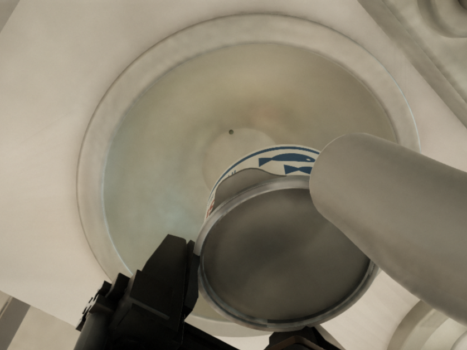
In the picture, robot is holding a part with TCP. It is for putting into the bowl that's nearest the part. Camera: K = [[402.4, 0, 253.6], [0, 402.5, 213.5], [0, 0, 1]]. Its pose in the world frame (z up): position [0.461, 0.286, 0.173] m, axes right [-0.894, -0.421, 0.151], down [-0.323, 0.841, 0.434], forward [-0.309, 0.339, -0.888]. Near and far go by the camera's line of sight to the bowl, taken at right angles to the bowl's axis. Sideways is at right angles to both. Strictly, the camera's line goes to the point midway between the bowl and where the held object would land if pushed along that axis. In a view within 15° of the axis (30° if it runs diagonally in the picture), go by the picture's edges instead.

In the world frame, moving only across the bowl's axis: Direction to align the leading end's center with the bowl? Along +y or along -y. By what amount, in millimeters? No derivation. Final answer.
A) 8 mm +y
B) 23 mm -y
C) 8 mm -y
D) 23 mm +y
A
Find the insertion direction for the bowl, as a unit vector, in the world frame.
[0.00, 0.00, -1.00]
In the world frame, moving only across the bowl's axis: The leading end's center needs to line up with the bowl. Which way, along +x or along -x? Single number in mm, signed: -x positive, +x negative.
-1
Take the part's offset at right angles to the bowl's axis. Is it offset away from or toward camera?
Toward
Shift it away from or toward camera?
Away
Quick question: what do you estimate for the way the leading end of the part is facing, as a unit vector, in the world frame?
[-0.08, -0.15, -0.99]
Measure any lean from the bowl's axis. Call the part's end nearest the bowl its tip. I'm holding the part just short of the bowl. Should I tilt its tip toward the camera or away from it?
Away from the camera.
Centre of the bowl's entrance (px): (259, 205)
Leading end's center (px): (280, 215)
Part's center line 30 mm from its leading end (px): (286, 261)
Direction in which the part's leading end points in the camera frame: [-0.01, -0.53, 0.85]
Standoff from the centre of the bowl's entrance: 26 mm
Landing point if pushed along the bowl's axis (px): (268, 190)
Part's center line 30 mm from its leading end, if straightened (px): (298, 253)
